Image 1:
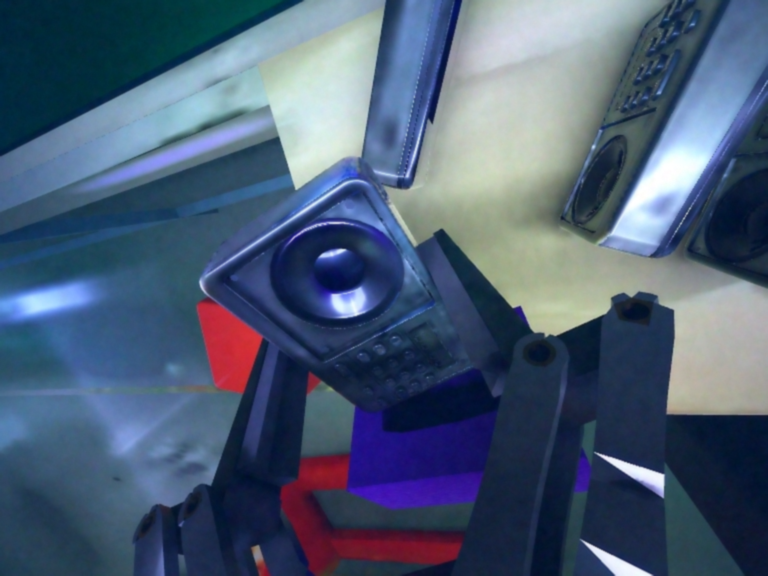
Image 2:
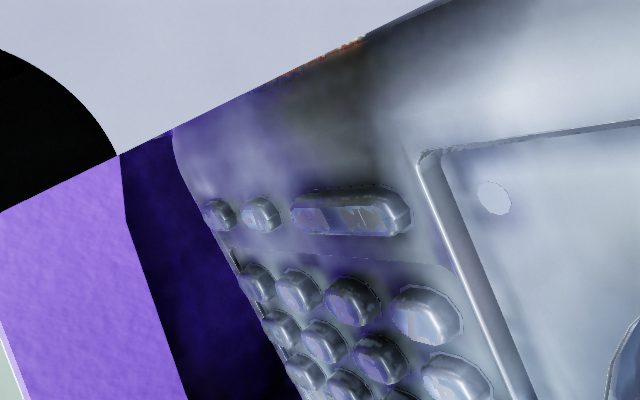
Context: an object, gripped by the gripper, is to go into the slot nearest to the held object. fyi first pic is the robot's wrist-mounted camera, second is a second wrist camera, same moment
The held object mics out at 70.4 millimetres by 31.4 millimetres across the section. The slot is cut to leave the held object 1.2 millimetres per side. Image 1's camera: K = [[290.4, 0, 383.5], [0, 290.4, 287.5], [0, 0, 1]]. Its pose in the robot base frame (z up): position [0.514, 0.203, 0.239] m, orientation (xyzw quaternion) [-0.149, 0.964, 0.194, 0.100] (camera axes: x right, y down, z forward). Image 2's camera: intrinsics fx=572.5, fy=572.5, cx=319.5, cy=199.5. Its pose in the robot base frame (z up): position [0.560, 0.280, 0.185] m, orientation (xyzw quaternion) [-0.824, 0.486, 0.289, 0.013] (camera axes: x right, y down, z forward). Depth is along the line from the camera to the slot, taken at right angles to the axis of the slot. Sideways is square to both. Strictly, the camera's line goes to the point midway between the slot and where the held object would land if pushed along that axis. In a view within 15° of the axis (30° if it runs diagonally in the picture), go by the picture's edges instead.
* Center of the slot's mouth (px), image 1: (437, 394)
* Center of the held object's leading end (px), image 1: (418, 371)
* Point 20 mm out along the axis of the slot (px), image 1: (421, 377)
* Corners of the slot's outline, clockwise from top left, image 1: (383, 382), (495, 350), (513, 410), (381, 437)
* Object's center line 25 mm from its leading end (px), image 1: (396, 347)
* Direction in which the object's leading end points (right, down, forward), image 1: [0.51, 0.65, 0.56]
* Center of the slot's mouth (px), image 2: (249, 302)
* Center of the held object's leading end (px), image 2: (314, 273)
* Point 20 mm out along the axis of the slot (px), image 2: (302, 316)
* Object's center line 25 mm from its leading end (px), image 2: (411, 286)
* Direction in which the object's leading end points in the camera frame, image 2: [-0.55, 0.03, 0.83]
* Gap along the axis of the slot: 14.9 mm
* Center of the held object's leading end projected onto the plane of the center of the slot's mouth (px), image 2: (274, 268)
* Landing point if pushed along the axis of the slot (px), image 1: (430, 383)
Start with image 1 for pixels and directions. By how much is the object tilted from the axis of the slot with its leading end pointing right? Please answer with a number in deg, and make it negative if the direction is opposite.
-1.0
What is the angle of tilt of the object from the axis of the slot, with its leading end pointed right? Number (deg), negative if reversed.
-1.0
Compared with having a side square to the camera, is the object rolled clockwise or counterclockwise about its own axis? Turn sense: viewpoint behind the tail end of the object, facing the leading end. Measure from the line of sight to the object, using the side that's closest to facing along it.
Clockwise
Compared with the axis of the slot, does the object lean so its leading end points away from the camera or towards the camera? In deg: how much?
0.2° towards
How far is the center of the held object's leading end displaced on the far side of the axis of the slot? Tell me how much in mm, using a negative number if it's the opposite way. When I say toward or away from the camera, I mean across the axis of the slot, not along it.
8.4
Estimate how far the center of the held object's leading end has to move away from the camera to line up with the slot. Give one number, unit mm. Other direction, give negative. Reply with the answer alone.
-8.4
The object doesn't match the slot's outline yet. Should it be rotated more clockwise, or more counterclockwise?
It should be rotated more clockwise.
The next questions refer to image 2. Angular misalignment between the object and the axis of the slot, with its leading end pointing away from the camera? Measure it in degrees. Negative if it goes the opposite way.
-1.0
